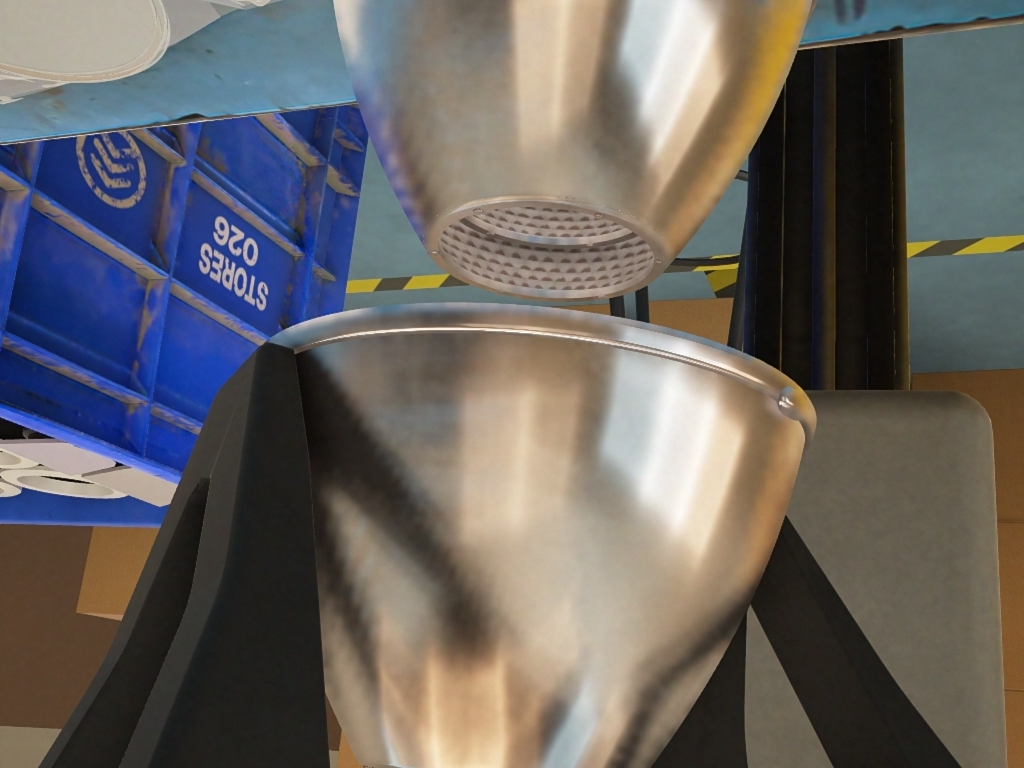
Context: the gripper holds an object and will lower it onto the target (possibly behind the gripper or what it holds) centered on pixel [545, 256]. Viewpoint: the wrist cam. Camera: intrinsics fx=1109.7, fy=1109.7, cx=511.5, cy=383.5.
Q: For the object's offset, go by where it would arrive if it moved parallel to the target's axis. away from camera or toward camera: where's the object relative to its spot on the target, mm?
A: away from camera, 2.8 mm
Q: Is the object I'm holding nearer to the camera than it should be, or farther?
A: It's farther than it should be.
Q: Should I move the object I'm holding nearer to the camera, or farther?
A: I should move it nearer.
